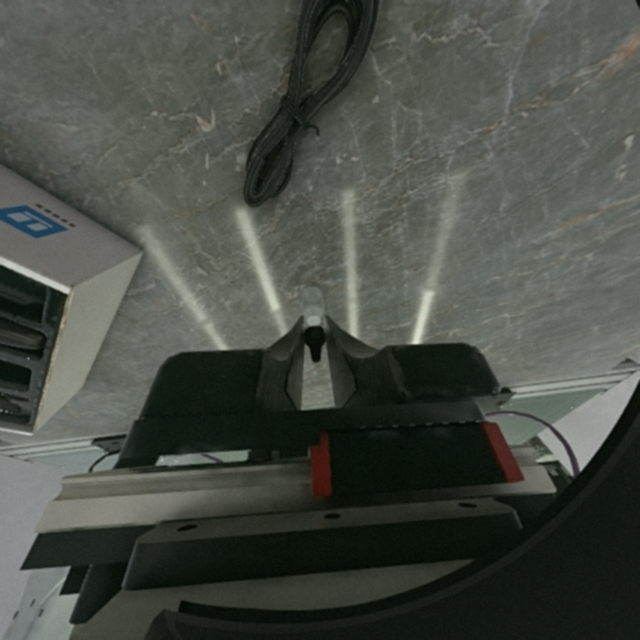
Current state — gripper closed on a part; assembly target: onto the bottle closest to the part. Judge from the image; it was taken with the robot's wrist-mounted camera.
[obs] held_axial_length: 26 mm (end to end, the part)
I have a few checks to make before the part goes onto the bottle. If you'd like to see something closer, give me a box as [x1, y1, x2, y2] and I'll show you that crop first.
[250, 290, 350, 390]
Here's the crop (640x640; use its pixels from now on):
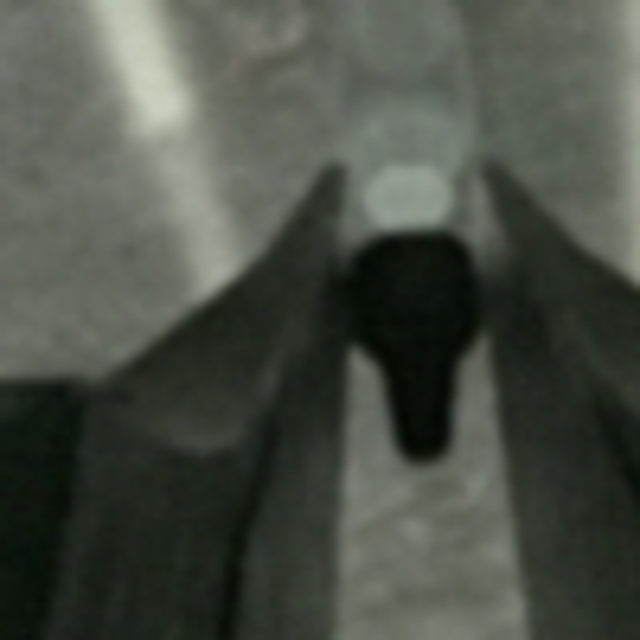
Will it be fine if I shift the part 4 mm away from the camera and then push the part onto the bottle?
No. Tilt the part's rear end 19 degrees toward the camera, pivoting on its leading end. Then make that move, and guide it straight on.
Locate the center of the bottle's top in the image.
(408, 199)
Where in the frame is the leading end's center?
(412, 258)
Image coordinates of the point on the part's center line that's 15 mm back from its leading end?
(419, 372)
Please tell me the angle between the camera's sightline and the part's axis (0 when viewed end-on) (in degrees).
61
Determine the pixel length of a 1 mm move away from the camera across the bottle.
5.8
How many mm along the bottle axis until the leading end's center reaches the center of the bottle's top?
16 mm
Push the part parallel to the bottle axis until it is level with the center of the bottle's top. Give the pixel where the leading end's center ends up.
(408, 174)
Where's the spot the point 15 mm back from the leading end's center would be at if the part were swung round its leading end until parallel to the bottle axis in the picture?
(416, 348)
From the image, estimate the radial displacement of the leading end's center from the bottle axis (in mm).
4
